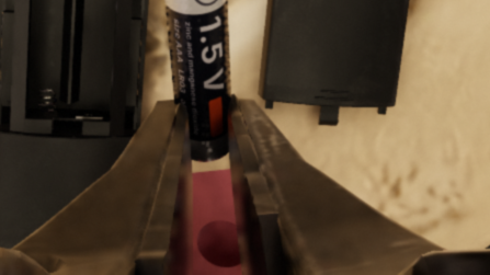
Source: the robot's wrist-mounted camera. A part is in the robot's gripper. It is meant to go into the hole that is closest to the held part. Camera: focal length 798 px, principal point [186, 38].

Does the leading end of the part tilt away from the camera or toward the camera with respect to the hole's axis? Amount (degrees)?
toward, 4°

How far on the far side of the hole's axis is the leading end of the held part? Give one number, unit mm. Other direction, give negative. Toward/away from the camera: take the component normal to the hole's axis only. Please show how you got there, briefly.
Leading end at [205, 143], hole at [223, 243]
Gap along the axis ≈ 24.1 mm
Pushed straight in, it lands at [187, 217]
Its miss has a component of 14.6 px away from the camera
Scale that way ≈ 4.08 px/mm
Offset = 14.6 / 4.08 = 3.6 mm
So: 3.6

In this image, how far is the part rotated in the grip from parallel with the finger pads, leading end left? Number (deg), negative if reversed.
0

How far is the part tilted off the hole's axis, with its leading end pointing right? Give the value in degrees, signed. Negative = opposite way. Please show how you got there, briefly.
Leading end at [205, 143]
30 mm back along its center line: [196, 11]
If it were straight, that would be at [234, 26]
The difference has a component of 40.6 px left
At about 6.08 px/mm, that's 40.6 / 6.08 = 6.7 mm
Its tail end leans asin(6.7 / 30) = 13° that way, so its leading end points right
So: 13
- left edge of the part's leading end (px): [179, 140]
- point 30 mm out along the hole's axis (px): [251, 150]
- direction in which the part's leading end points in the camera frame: [0.06, 0.81, 0.58]
